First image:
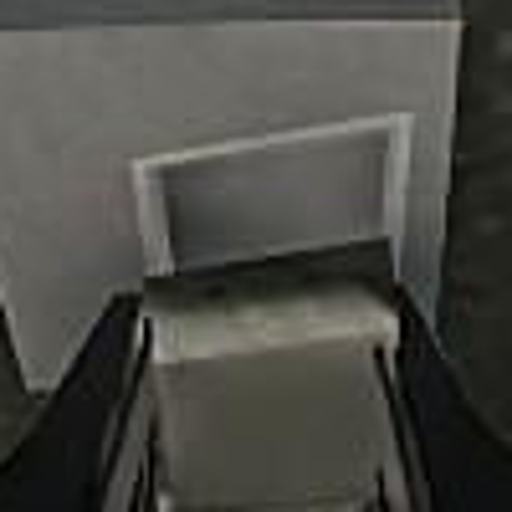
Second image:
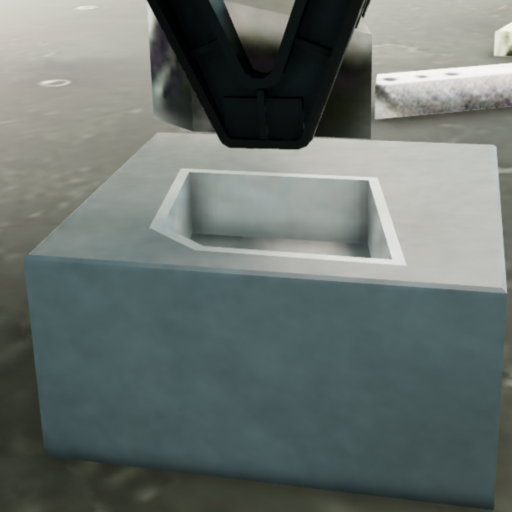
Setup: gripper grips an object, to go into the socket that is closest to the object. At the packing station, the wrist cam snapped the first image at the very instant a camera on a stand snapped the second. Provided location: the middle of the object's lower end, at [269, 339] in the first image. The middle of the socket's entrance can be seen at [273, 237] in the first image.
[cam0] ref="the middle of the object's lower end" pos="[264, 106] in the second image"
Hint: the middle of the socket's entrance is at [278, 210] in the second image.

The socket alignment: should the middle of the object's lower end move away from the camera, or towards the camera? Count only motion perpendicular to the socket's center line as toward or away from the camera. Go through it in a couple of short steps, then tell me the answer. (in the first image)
The first image: leading end at [269, 339], socket at [273, 237]
The second image: leading end at [264, 106], socket at [278, 210]
Let g be the gap along the axis, d the offset away from the first image's camera, and s the offset to the right in the first image
s ≈ -0.3 mm
In the first image it looks 14.5 mm out along the axis: 0.69 g + 0.72 d = 14.5
In the second image it looks -2.0 mm across the axis (right is positive): -0.97 d - 0.24 s = -2.0
Solving: g = 18.8 mm, d = 2.1 mm
So: towards
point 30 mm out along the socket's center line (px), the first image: [270, 391]
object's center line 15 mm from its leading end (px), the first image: [268, 424]
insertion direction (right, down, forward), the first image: [-0.01, -0.76, 0.65]
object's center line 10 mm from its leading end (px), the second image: [262, 49]
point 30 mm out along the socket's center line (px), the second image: [274, 43]
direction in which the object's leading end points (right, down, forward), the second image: [0.03, 0.95, 0.31]
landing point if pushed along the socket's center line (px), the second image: [266, 208]
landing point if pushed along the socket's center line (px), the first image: [271, 247]
